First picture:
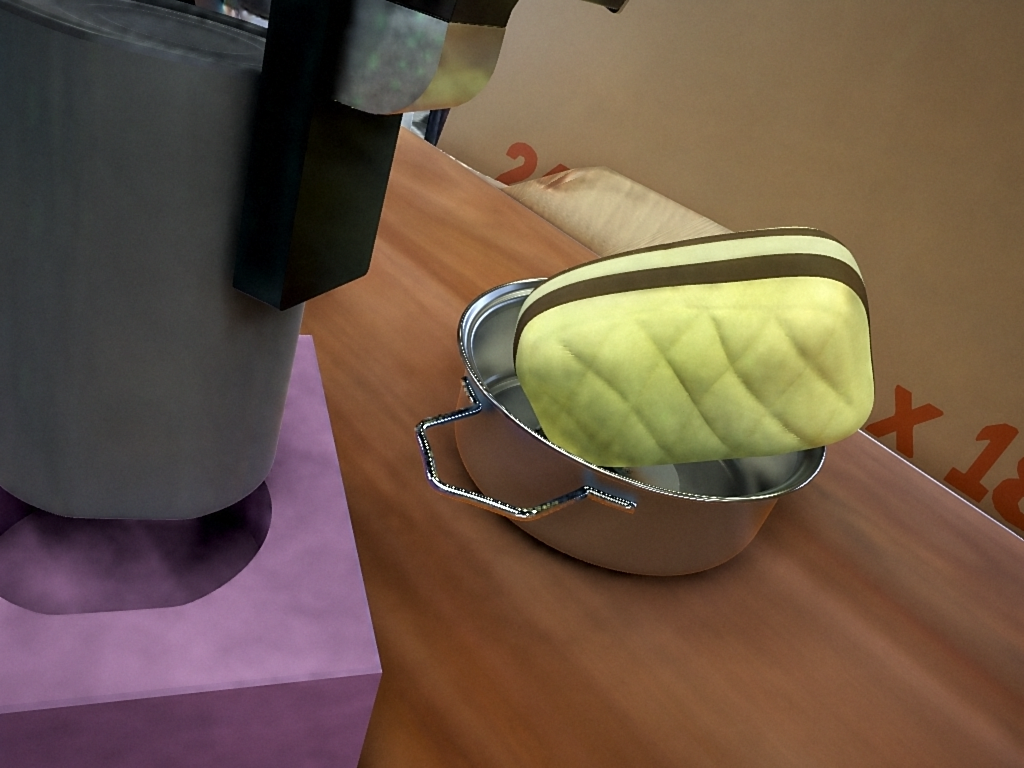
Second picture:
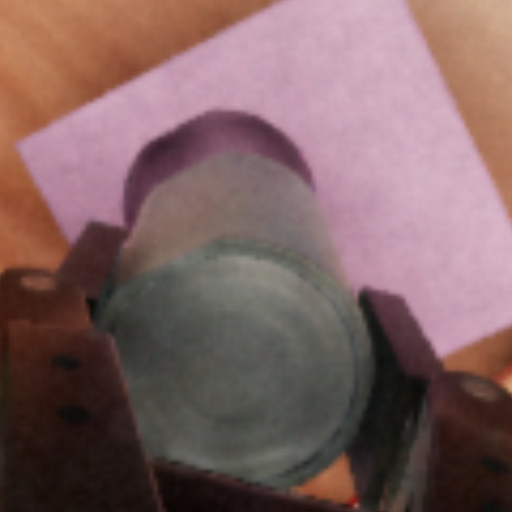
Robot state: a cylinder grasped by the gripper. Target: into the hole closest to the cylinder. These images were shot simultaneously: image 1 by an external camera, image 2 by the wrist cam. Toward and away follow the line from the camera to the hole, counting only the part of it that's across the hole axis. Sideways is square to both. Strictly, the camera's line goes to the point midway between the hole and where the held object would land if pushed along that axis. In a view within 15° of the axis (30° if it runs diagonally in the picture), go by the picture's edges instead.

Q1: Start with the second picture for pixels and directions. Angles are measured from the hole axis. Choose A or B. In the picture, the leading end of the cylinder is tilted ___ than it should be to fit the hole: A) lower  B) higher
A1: B

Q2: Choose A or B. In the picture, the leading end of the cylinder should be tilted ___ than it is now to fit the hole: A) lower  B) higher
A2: A

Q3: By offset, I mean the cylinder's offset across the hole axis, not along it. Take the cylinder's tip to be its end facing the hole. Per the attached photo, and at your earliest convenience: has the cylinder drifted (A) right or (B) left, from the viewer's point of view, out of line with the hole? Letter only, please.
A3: A

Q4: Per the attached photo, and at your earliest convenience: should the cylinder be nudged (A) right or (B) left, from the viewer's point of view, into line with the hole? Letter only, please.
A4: B

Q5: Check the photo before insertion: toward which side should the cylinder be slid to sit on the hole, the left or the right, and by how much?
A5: The left, 2.8 mm

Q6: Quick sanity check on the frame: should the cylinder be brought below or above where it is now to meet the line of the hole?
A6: Above
